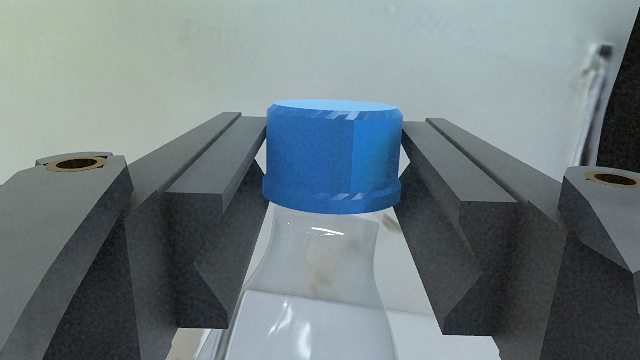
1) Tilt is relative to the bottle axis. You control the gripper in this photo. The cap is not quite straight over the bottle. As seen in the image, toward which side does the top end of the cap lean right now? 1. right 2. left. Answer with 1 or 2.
2
